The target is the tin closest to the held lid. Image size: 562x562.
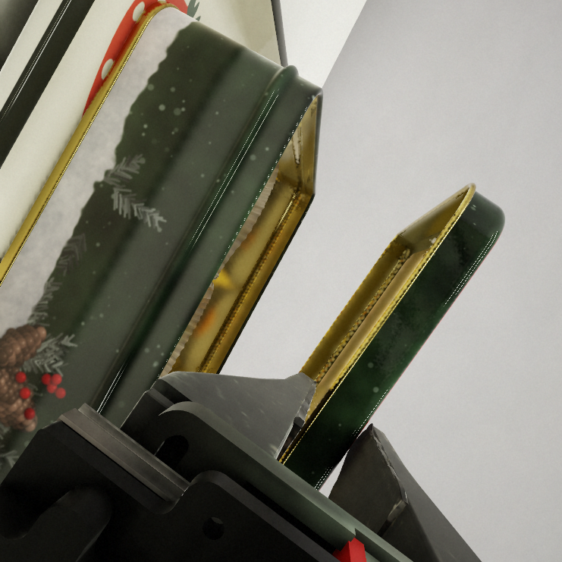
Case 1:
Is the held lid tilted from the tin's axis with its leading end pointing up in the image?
yes
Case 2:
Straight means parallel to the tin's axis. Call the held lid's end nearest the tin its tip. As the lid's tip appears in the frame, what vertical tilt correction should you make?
Tip tilted down
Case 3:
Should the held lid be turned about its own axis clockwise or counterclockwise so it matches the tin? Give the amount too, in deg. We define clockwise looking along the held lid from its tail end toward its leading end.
clockwise, 2 degrees
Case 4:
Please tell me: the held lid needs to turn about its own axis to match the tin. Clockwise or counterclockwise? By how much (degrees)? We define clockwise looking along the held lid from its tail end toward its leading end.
clockwise, 2 degrees
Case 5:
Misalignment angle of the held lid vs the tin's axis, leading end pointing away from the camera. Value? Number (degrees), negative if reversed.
0
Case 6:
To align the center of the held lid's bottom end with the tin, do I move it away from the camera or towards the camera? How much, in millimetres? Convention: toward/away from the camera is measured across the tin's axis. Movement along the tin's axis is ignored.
Can't tell exactly from this view: somewhere between 15.0 mm towards and 2.0 mm away. A closer look or another angle would help.
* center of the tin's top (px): (232, 315)
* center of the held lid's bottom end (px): (318, 361)
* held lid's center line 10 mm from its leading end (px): (335, 374)
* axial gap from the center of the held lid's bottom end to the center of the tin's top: 46.2 mm
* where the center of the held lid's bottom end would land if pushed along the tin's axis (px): (235, 316)
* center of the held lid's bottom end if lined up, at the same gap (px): (319, 363)
